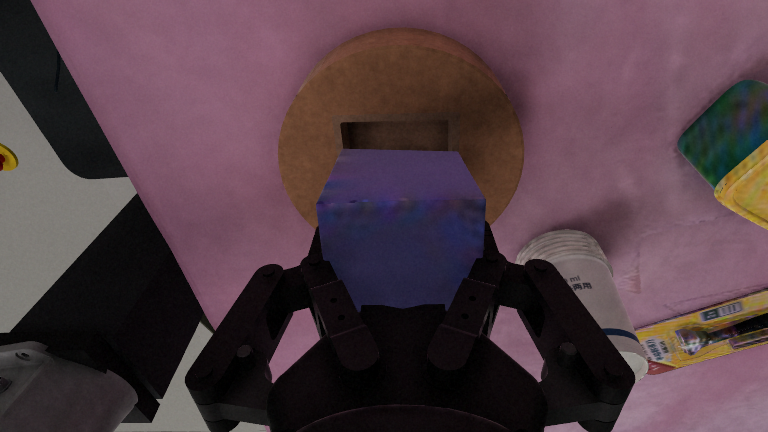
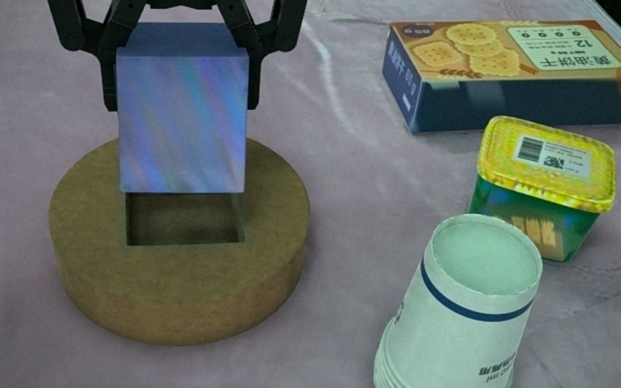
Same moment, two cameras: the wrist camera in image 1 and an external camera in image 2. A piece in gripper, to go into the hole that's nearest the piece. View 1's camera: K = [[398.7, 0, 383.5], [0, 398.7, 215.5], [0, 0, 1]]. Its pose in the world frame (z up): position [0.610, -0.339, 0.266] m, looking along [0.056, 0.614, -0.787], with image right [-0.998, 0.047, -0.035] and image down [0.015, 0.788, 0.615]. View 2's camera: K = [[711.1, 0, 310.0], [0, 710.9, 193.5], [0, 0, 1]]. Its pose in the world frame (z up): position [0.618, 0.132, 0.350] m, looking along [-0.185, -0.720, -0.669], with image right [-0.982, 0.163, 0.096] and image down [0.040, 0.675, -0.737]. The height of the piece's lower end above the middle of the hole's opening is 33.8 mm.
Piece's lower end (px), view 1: [400, 207]
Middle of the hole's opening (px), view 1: [399, 172]
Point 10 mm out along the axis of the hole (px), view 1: [399, 180]
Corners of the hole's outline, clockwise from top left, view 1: [339, 122], [456, 119], [450, 215], [351, 217]
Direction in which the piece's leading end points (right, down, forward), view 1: [0.04, -0.40, 0.92]
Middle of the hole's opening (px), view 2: [183, 202]
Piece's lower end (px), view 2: [182, 165]
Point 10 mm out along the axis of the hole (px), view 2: [182, 190]
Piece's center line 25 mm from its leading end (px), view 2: [181, 126]
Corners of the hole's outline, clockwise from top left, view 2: [126, 166], [234, 163], [245, 242], [123, 248]
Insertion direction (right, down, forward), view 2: [-0.10, 0.74, 0.67]
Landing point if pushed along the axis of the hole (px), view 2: [184, 206]
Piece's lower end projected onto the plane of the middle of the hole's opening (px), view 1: [400, 177]
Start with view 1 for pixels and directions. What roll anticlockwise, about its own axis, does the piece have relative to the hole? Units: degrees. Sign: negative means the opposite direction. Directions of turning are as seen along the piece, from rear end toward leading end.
-2.8
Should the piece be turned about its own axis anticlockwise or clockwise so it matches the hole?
Anticlockwise
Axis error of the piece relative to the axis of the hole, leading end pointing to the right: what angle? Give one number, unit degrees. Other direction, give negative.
-0.1
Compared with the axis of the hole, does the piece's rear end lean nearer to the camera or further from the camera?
Nearer
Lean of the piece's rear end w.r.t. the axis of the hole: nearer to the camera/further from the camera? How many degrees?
14.5° nearer
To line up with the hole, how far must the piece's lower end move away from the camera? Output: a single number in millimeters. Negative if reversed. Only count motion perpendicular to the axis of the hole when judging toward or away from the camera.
-4.0
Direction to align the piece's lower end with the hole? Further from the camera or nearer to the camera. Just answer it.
Nearer
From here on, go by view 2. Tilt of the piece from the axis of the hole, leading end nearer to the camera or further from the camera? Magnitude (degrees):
14.5° nearer
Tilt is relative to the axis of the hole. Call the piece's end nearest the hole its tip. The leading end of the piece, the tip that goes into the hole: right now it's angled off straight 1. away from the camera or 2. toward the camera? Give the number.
2
